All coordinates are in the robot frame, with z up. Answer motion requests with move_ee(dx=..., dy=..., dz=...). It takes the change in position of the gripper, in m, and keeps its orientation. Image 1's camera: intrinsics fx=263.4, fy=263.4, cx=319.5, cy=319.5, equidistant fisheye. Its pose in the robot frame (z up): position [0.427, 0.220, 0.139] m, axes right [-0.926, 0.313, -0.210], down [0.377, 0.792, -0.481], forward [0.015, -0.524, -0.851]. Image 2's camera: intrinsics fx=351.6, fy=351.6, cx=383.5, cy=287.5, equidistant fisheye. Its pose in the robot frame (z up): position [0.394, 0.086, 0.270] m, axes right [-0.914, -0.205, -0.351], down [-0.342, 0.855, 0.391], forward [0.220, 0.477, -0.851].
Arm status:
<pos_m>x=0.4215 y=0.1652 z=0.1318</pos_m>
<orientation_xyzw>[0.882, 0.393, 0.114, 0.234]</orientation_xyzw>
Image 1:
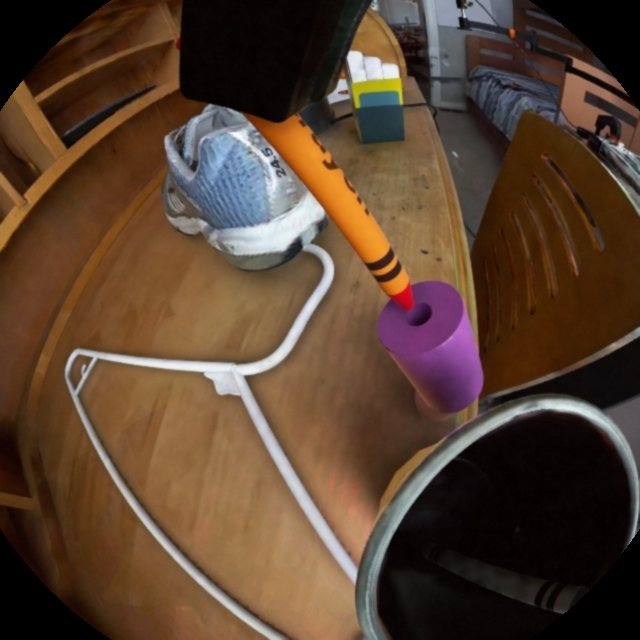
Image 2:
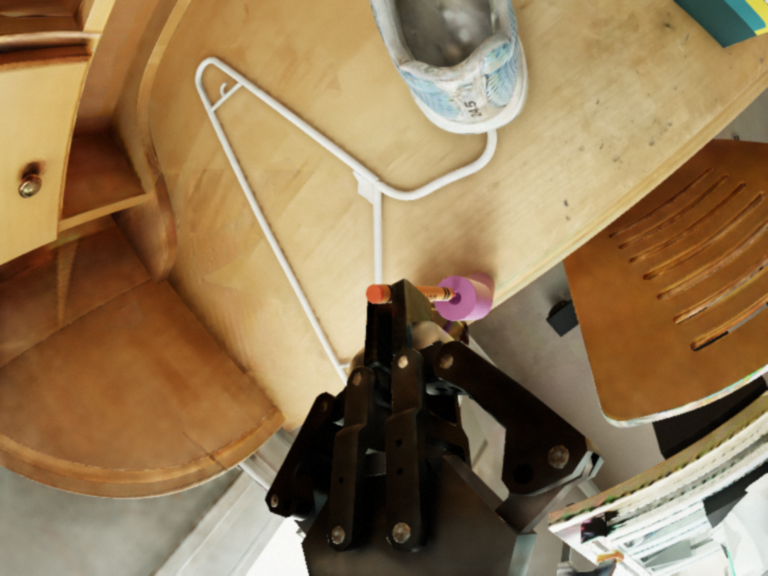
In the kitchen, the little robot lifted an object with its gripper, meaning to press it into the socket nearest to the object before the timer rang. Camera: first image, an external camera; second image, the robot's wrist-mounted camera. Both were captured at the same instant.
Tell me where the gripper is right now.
x=0.4215 y=0.1652 z=0.1318
